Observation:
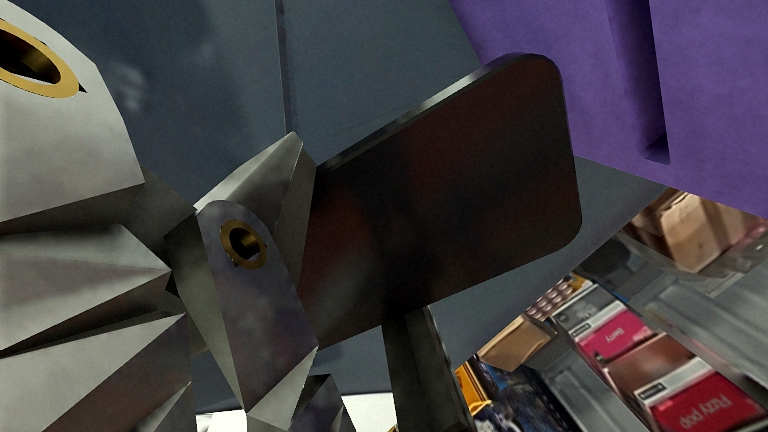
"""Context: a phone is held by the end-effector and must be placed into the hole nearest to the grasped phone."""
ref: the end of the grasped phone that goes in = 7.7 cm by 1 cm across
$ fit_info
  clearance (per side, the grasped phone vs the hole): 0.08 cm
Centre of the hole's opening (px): [638, 77]
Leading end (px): [566, 156]
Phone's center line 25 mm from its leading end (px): [494, 191]
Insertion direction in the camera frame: [0.73, -0.66, -0.16]
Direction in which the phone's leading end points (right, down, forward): [0.87, -0.45, -0.21]

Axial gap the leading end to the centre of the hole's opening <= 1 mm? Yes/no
No
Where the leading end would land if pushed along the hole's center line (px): [653, 84]

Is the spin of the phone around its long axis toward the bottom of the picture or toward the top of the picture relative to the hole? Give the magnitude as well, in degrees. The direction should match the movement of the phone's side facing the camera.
1° up

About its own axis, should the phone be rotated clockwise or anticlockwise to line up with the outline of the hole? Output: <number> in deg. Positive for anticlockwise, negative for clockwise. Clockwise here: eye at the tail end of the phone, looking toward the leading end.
-1

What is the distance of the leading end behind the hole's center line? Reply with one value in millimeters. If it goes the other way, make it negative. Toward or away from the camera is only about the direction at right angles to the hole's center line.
-1.0

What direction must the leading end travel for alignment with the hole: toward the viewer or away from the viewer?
Away

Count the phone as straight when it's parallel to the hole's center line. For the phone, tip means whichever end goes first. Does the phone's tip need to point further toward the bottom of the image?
No

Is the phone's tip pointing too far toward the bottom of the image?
Yes

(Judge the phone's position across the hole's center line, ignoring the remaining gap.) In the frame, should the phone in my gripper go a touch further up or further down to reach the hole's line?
up

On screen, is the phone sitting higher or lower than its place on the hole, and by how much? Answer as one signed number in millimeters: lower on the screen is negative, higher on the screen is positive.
-4.5 mm
